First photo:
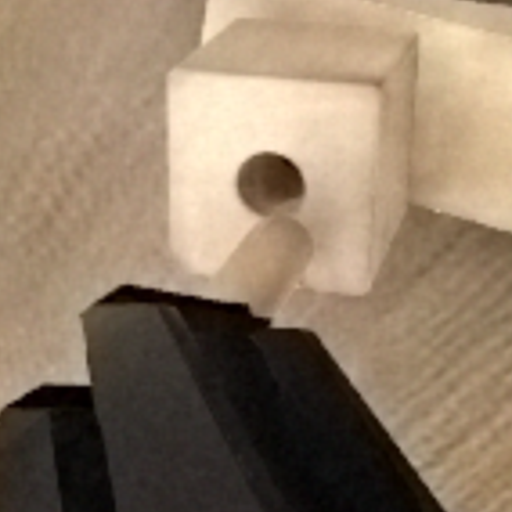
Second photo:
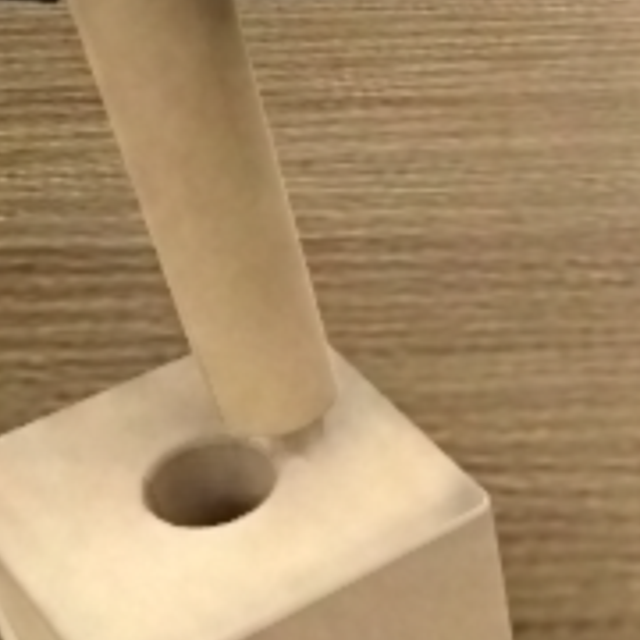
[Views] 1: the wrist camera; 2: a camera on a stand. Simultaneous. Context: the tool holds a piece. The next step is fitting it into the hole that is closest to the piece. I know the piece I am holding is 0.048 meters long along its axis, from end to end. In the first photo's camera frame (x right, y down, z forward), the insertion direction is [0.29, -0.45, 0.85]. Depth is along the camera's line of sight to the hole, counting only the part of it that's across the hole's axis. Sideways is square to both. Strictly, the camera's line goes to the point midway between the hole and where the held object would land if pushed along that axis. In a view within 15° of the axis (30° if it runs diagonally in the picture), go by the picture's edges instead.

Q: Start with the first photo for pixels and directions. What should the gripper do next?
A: Shift the piece 2 mm left and 7 mm toward the top of the picture. Then push it straight in.
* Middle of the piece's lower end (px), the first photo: (281, 245)
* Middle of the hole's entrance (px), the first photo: (270, 186)
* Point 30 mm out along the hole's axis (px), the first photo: (196, 282)
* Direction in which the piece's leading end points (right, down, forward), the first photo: [0.29, -0.43, 0.85]
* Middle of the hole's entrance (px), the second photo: (209, 478)
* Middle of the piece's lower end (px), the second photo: (276, 398)
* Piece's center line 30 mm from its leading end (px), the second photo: (168, 50)
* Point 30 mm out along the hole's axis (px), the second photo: (89, 133)
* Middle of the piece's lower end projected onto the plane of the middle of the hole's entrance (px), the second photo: (282, 418)
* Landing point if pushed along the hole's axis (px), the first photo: (285, 239)
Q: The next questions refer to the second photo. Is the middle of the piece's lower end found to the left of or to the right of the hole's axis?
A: Right
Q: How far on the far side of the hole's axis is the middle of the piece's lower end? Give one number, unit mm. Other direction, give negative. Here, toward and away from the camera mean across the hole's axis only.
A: 4
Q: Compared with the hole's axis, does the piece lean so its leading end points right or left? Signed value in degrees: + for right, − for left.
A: 1
